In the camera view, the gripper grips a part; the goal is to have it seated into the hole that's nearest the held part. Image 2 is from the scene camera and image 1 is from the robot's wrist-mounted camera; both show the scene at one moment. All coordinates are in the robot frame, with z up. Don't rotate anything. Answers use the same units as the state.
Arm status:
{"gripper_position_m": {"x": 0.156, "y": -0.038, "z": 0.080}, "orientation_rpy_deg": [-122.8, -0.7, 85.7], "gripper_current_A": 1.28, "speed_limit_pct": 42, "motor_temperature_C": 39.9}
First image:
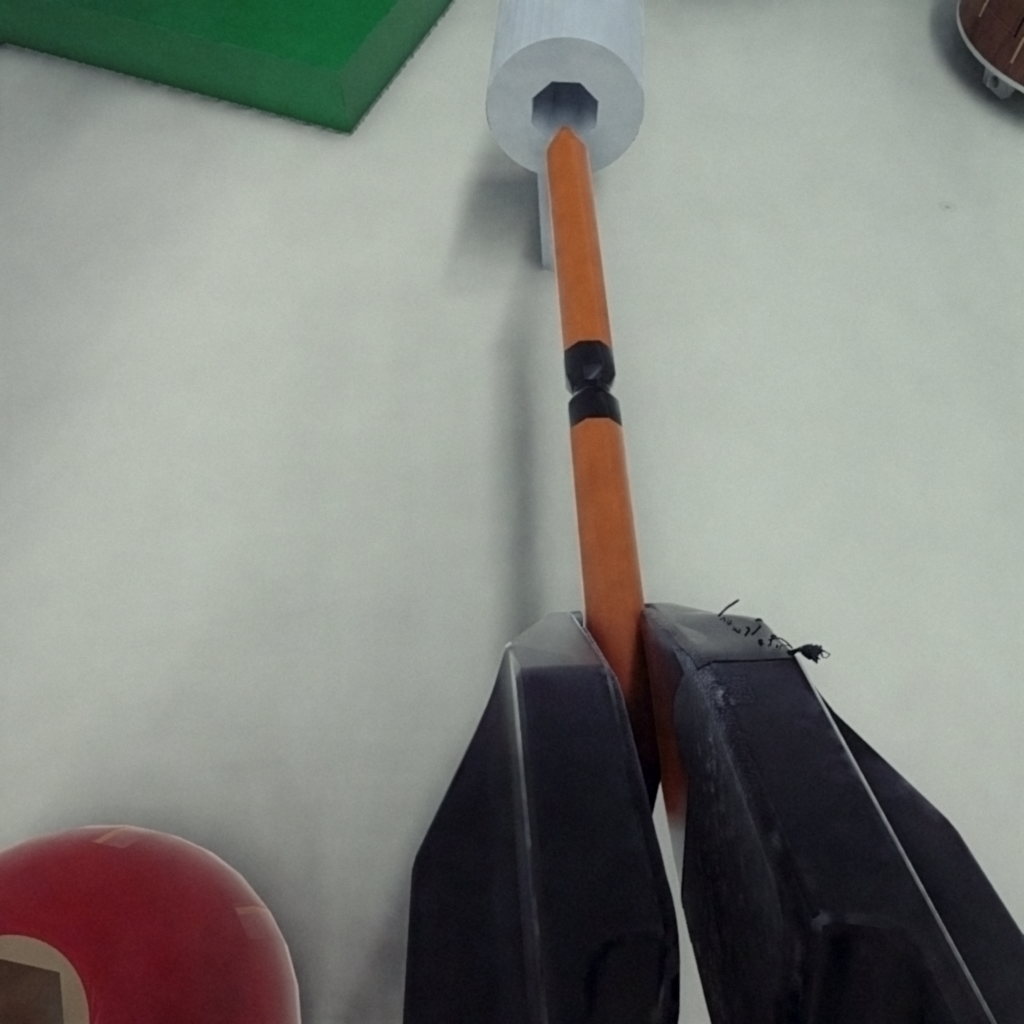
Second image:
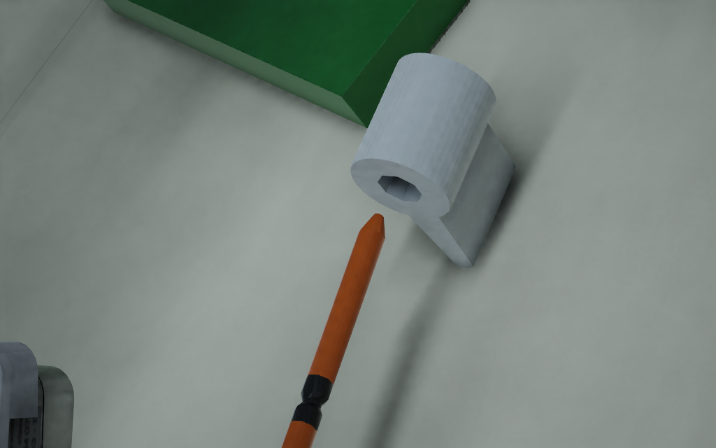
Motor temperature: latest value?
39.9 C
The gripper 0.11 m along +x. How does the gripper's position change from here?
{"x": 0.110, "y": 0.000, "z": 0.000}
